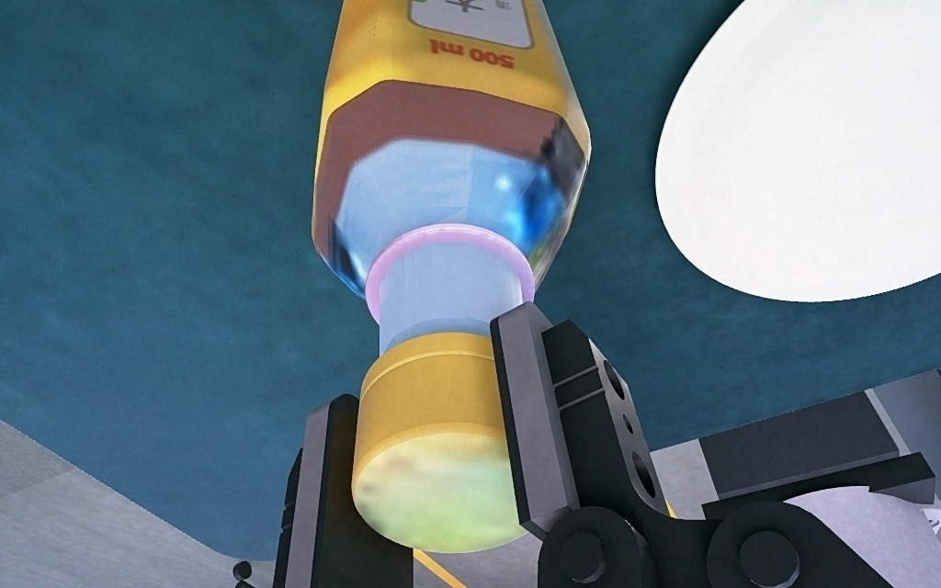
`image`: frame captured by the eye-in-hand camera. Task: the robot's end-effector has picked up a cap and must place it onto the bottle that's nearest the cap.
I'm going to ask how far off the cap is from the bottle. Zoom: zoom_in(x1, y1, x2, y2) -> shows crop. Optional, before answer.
zoom_in(290, 260, 610, 580)
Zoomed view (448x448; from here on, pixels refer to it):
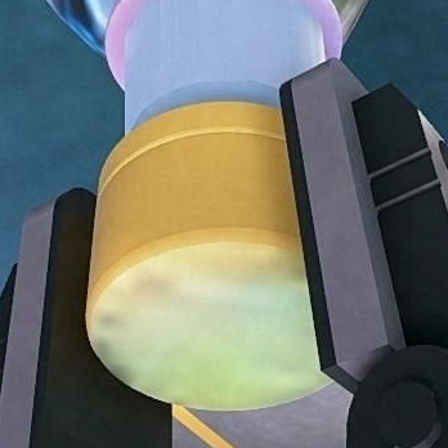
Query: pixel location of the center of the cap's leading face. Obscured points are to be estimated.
[226, 194]
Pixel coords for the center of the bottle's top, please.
[229, 153]
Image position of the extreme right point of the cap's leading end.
[353, 192]
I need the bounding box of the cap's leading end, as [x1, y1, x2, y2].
[99, 99, 353, 275]
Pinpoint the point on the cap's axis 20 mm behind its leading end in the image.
[227, 329]
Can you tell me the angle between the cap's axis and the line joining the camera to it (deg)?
47°
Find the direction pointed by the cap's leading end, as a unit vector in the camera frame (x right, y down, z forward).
[-0.02, -0.62, 0.79]
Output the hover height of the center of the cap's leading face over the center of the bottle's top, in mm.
5.0 mm
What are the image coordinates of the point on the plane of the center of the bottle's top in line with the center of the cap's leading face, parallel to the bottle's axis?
[225, 164]
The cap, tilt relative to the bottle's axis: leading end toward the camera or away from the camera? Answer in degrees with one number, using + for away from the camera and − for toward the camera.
5
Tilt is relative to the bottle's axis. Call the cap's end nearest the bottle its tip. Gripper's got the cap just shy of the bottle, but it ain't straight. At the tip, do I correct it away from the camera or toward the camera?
Toward
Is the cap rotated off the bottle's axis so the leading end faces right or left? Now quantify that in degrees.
right, 1°
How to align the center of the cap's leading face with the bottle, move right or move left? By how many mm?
right, 0.4 mm
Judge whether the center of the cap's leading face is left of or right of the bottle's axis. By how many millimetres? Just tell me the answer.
left, 0.4 mm
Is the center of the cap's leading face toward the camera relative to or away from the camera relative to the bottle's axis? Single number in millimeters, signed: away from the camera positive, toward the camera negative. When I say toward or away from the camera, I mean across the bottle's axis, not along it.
2.1
